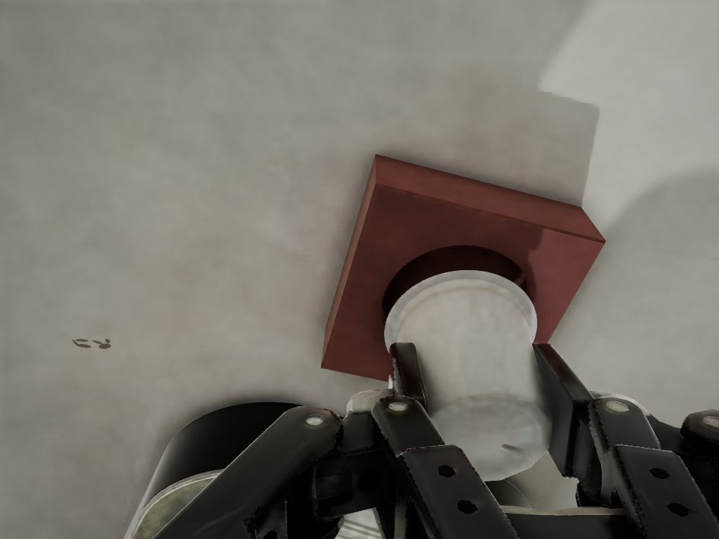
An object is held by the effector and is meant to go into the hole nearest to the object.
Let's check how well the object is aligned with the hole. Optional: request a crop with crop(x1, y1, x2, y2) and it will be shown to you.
crop(260, 199, 600, 539)
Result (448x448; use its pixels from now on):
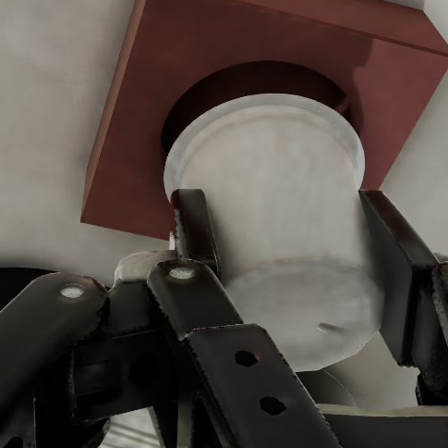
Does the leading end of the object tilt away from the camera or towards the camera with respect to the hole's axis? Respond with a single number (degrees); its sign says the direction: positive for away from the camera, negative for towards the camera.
-2
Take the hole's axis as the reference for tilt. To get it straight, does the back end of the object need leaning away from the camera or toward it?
Toward the camera
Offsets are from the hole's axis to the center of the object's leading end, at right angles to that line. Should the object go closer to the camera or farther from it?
Closer
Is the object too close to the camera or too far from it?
Too far
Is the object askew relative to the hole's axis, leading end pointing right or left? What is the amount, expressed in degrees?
0 degrees
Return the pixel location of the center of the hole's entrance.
[258, 146]
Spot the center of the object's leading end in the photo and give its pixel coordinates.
[262, 172]
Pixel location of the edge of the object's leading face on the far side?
[277, 241]
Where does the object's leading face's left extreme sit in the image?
[166, 191]
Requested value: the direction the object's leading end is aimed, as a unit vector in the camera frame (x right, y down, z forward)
[0.01, -0.56, 0.83]
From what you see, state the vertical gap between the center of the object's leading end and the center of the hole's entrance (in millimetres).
5.6 mm
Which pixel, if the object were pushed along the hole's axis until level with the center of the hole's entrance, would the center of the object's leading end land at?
[259, 159]
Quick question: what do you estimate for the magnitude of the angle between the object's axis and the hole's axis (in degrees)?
2 degrees
